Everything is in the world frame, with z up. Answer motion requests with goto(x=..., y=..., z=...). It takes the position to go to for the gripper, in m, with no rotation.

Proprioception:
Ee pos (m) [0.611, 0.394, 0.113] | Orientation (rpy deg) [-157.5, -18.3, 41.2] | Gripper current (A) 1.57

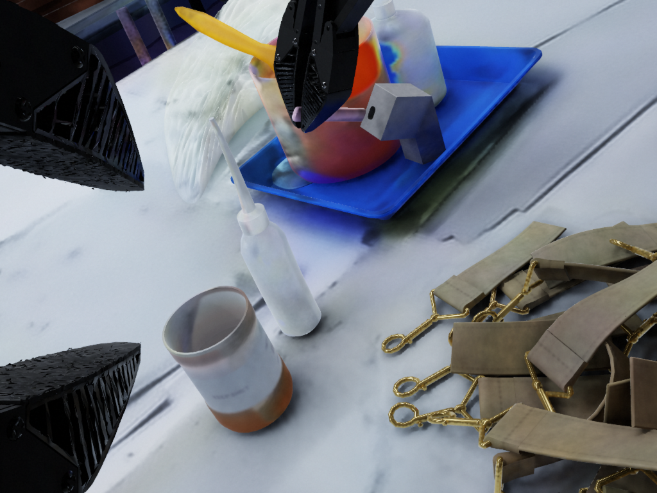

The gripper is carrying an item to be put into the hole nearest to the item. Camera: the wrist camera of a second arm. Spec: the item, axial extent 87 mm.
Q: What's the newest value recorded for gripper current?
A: 1.57 A
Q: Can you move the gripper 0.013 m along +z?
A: goto(x=0.611, y=0.394, z=0.126)
